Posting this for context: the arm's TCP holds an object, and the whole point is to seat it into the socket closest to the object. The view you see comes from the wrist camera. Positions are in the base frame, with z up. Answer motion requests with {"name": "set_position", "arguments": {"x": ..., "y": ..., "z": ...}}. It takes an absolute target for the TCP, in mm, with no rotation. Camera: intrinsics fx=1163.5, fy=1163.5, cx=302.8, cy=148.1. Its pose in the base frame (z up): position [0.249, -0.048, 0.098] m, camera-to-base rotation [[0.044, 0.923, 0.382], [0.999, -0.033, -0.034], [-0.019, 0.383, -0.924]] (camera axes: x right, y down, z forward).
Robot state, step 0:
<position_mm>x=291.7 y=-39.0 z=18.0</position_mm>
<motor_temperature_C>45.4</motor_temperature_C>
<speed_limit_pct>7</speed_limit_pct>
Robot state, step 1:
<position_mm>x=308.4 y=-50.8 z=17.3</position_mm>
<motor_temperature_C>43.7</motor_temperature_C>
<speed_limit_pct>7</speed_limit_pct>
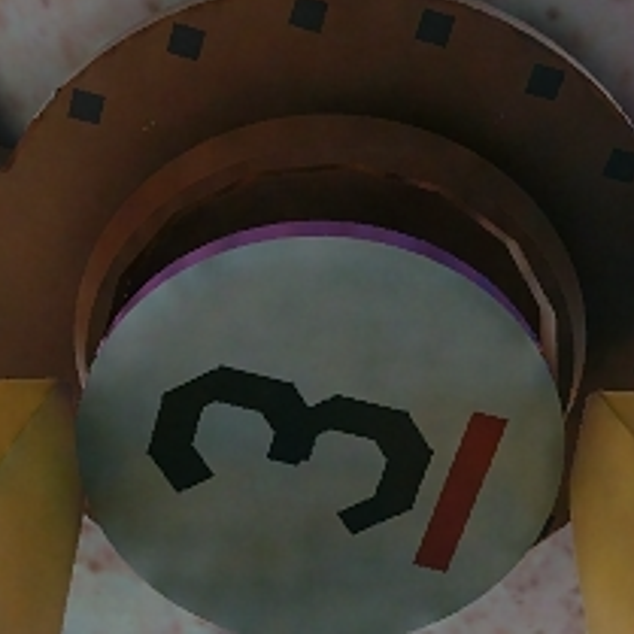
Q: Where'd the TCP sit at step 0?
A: x=291.7 y=-39.0 z=18.0

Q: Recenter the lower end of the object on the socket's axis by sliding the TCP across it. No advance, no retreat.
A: {"name": "set_position", "arguments": {"x": 310.6, "y": -50.0, "z": 17.3}}

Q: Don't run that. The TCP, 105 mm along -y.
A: {"name": "set_position", "arguments": {"x": 308.4, "y": -155.8, "z": 17.3}}
